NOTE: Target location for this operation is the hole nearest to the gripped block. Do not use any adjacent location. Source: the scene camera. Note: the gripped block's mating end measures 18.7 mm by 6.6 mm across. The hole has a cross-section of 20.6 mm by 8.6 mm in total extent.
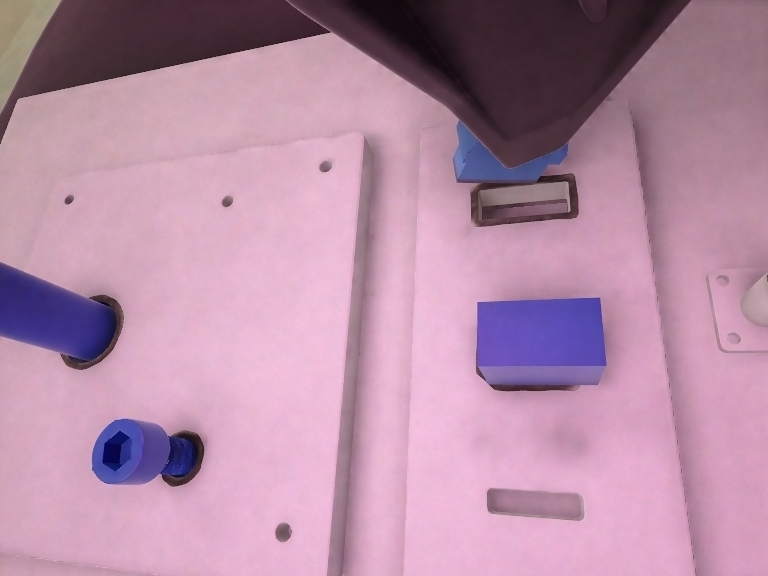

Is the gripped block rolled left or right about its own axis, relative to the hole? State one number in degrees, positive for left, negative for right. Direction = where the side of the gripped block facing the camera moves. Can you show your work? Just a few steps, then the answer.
Across its bottom, its midline runs from (454,170) to (532,171)
Matched to the hole, that would run from (453,165) to (533,177)
So it's rolled about 9° right
Answer: -9

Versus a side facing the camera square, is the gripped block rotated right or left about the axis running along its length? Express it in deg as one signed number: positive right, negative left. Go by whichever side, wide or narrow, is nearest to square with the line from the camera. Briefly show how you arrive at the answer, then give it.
Across its bottom, its midline runs from (454,170) to (532,171)
Square to the camera, that would run from (457,152) to (531,190)
So it's rolled about 34° right
Answer: 34

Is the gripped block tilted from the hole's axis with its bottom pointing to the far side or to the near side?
Near side

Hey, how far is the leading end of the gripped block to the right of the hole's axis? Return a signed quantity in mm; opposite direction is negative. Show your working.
Bottom at (494,171), hole at (522,200)
Gap along the axis ≈ 6.7 mm
Pushed straight in, it lands at (496,187)
Its miss has a component of 23.9 px left
Scale that way ≈ 4.43 px/mm
Offset = 23.9 / 4.43 = 5.4 mm
Answer: -5.4

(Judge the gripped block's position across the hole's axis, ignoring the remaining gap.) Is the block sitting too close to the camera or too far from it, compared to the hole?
Too far

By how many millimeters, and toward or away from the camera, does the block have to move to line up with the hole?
4.6 mm toward the camera.

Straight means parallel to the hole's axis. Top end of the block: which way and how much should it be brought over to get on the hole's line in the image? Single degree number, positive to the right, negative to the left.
-25°

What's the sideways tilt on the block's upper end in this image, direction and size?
Right, 25°
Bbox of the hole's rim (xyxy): [477, 179, 571, 220]
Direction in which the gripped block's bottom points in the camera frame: [-0.15, 0.41, 0.90]
